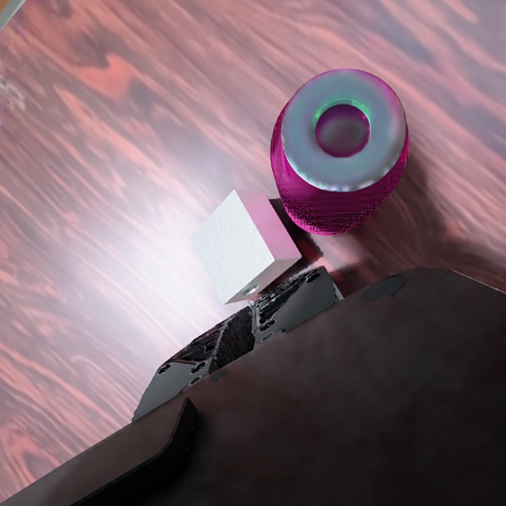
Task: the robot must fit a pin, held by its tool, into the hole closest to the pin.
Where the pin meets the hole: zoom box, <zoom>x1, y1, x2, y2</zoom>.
<zoom>210, 240, 310, 340</zoom>
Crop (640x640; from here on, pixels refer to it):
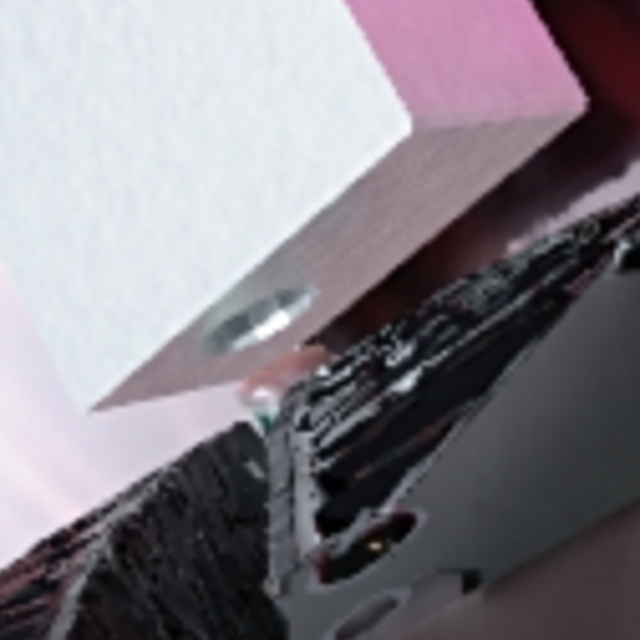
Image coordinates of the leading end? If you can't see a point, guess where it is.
(278, 370)
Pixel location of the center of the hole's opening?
(258, 321)
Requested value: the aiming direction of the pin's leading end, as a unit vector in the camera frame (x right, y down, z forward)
[-0.48, -0.82, 0.30]
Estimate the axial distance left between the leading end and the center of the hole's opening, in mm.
2.9
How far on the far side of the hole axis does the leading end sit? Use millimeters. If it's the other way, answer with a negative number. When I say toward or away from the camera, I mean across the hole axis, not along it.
3.0
